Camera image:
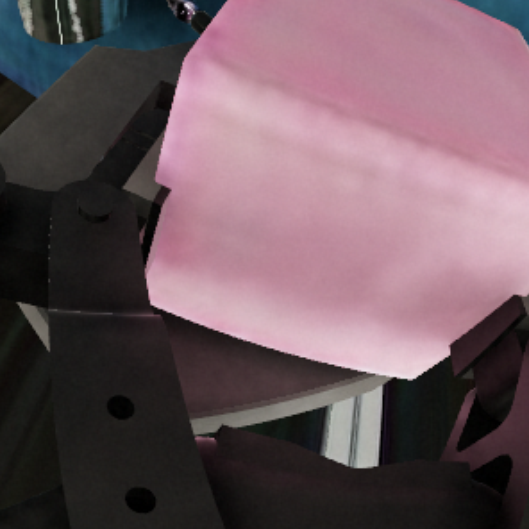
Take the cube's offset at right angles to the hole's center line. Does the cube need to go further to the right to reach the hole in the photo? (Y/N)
N
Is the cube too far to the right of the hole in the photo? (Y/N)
Y
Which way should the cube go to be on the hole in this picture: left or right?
left
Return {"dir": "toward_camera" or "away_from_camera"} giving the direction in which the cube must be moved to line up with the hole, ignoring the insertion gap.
{"dir": "away_from_camera"}
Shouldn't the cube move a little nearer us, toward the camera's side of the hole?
No
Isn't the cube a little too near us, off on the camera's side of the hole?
Yes
